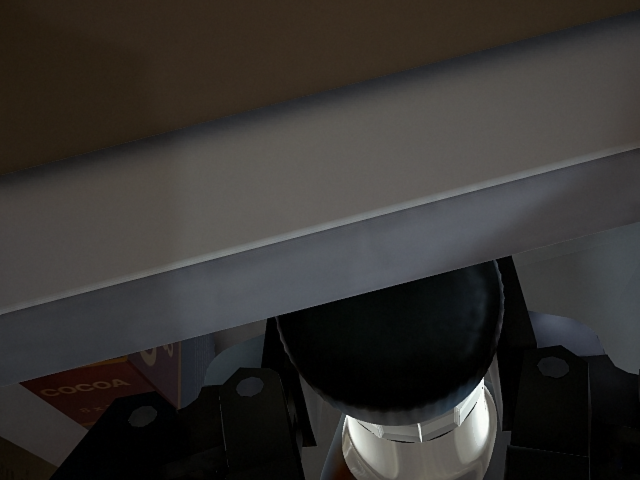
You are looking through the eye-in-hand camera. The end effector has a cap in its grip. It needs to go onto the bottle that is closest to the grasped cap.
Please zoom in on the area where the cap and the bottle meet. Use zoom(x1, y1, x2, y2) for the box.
zoom(230, 130, 580, 480)
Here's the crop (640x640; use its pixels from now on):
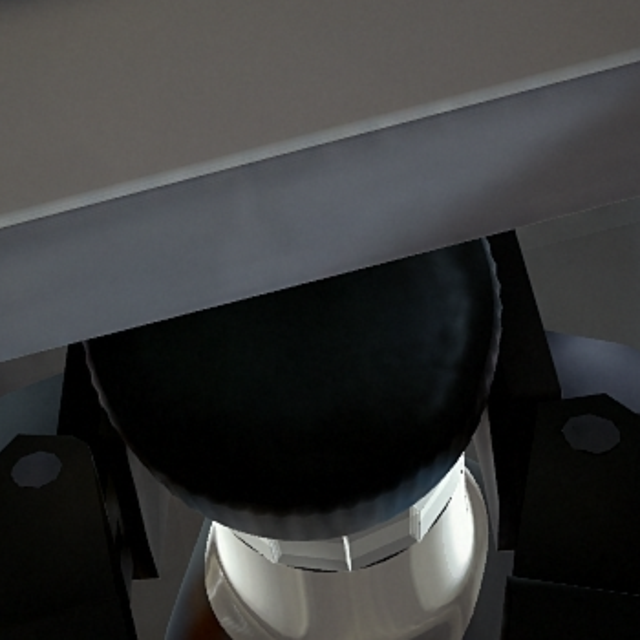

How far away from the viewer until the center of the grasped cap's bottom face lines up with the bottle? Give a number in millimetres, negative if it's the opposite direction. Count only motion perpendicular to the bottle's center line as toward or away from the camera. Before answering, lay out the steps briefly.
Bottom at [296, 345], bottle at [321, 400]
Gap along the axis ≈ 23.0 mm
Pushed straight on, it lands at [309, 424]
Its miss has a component of 22.2 px toward the viewer
Scale that way ≈ 7.77 px/mm
Offset = 22.2 / 7.77 = 2.9 mm
Answer: 2.9

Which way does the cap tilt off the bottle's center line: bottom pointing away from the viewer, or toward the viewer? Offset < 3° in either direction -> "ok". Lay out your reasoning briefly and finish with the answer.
If it were straight, the cap would be seen about 25° from end-on
It's seen about 17° from end-on
Its top leans 25 - 17 = 8° toward the viewer, so its bottom points away from the viewer
Answer: Away
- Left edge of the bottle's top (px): [178, 420]
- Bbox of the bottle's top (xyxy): [179, 273, 467, 542]
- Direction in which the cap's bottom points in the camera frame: [0.15, 0.39, 0.91]
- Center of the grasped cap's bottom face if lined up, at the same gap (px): [310, 318]
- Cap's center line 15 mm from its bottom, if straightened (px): [285, 280]
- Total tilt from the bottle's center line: 8°
